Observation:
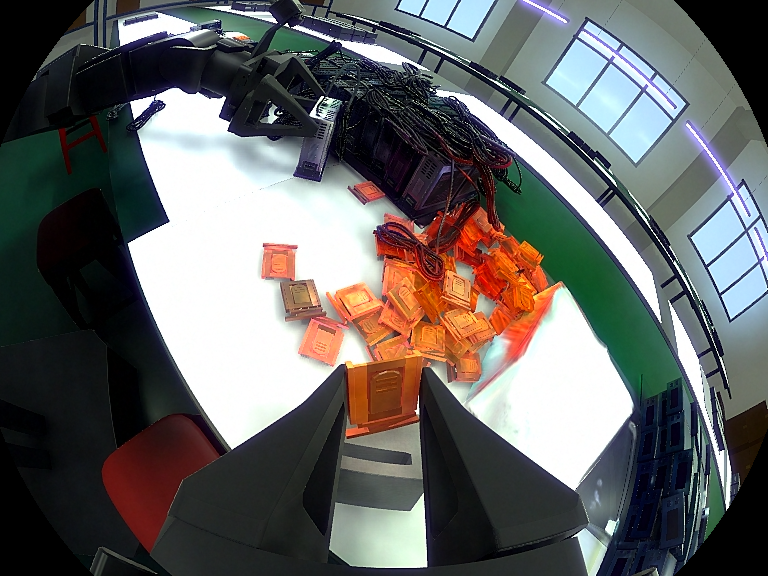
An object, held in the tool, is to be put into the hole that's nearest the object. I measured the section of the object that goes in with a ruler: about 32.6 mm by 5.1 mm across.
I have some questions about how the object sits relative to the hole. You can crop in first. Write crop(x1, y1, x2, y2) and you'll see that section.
crop(290, 320, 470, 500)
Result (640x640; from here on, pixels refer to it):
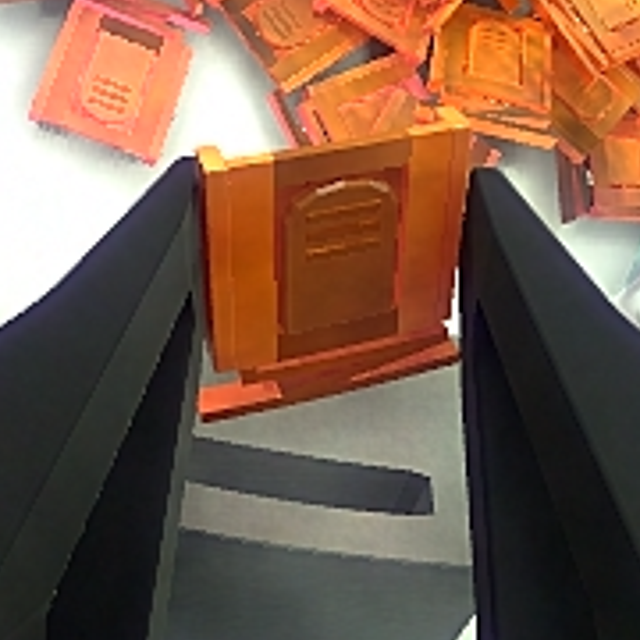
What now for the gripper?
Swing the object's back end 12° to the right and 3° further from the camera, pivoting on its leading end. Roll it 20° clockwise, as seen from its back end. Shift the object 2.2 mm nearer to the camera. Then slide it straight in.
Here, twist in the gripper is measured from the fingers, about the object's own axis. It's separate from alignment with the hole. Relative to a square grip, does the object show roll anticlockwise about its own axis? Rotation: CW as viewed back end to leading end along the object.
Yes
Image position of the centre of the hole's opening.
(299, 478)
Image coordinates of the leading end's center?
(329, 384)
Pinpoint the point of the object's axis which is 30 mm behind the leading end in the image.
(335, 185)
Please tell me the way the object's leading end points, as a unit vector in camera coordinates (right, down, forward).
[-0.02, 0.95, 0.30]
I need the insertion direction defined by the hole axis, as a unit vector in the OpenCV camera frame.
[-0.25, 0.93, 0.29]
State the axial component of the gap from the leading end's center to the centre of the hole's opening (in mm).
16.4 mm
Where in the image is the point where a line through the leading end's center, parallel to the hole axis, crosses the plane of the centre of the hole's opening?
(298, 465)
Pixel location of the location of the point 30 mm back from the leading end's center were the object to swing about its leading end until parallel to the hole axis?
(399, 192)
